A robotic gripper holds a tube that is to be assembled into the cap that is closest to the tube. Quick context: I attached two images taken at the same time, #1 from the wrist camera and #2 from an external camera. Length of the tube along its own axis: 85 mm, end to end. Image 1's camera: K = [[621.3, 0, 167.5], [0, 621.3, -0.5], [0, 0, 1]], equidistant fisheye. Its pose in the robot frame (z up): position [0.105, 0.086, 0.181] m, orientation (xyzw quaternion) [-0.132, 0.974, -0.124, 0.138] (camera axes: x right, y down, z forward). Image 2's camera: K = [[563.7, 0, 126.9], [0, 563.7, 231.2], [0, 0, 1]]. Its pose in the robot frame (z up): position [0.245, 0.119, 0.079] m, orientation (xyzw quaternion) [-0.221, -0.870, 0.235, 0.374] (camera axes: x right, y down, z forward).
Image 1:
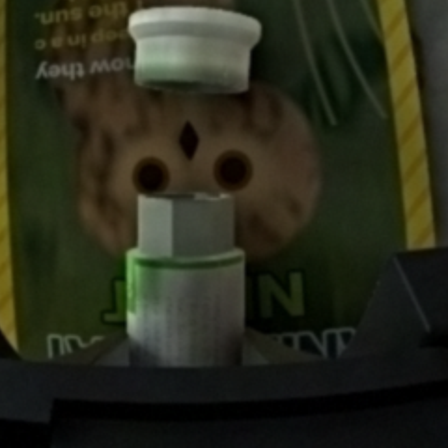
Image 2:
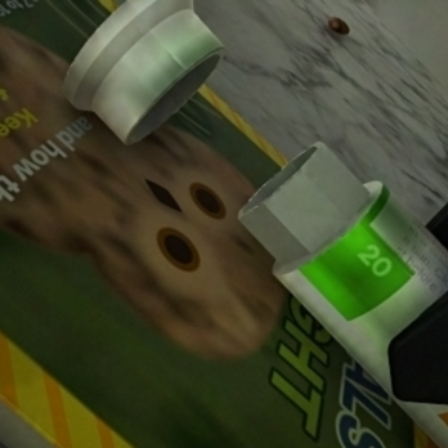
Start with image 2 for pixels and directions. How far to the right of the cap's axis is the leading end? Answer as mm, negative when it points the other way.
4.4

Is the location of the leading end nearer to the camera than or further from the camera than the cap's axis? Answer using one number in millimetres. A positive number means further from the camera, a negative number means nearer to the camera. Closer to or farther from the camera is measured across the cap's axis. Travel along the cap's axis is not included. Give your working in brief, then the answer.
Image 2: leading end at [278, 179], cap at [175, 98]
Image 1: leading end at [185, 195], cap at [190, 87]
Let g be the gap along the axis, d the offset away from image 2's camera, and s the offset to the right in image 2
s ≈ 4.4 mm
In image 2 it looks 26.8 mm out along the axis: 0.99 g + 0.17 d = 26.8
In image 1 it looks 0.5 mm across the axis (right is positive): 0.98 d + 0.21 s = 0.5
Solving: g = 27.1 mm, d = -0.4 mm
Answer: -0.4

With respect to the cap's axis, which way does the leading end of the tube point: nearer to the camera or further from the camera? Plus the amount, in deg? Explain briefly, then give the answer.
Leading end at [278, 179]
30 mm back along its center line: [377, 283]
If it were straight, that would be at [377, 287]
The difference has a component of 3.2 px further from the camera
At about 1.48 px/mm, that's 3.2 / 1.48 = 2.2 mm
Its tail end leans asin(2.2 / 30) = 4° that way, so its leading end points nearer to the camera
Answer: nearer, 4°

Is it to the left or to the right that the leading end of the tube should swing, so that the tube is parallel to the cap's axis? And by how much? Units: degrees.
right, 1°

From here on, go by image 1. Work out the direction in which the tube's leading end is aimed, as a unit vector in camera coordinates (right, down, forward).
[0.00, -0.97, 0.24]

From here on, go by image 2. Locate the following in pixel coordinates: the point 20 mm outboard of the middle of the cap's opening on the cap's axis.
[238, 168]

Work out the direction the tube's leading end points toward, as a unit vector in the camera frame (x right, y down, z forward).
[-0.69, -0.72, -0.01]

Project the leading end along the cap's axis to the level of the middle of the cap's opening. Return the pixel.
[190, 83]

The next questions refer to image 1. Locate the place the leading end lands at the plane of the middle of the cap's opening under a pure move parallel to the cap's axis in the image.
[192, 85]
